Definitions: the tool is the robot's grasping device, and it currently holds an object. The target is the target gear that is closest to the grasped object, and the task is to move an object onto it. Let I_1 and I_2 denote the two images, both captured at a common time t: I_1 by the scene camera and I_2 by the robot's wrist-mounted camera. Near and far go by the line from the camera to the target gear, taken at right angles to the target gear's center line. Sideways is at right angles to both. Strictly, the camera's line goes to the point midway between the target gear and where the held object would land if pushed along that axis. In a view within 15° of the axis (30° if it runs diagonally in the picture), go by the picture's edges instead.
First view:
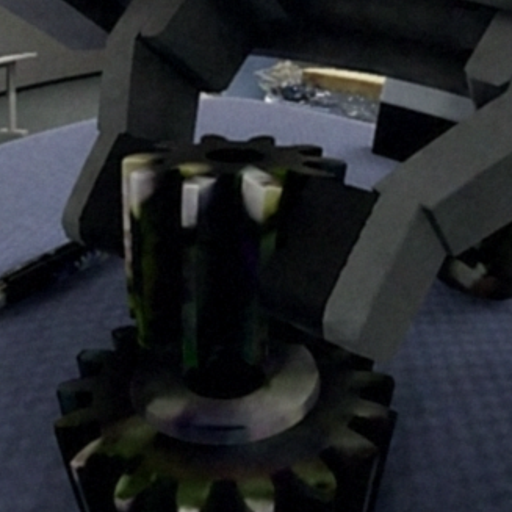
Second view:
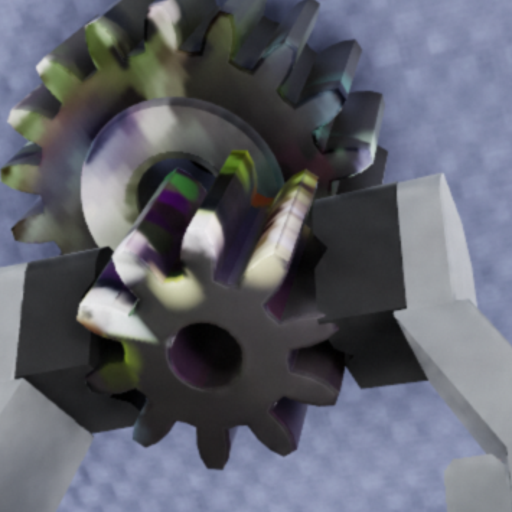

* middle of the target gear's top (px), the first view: (224, 368)
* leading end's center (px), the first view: (226, 313)
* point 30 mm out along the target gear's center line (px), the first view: (234, 155)
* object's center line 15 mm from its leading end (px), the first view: (230, 222)
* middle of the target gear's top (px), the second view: (179, 204)
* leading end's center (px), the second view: (246, 260)
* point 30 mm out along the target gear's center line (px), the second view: (115, 311)
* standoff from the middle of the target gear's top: 3 mm
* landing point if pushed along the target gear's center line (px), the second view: (250, 252)
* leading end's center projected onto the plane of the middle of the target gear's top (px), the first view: (225, 327)

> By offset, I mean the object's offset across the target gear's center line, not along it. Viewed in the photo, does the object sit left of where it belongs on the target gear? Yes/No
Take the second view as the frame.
No

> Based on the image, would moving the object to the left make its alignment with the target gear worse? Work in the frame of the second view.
No

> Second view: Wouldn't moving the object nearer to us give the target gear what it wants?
Yes

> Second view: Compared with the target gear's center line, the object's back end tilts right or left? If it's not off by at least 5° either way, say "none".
none
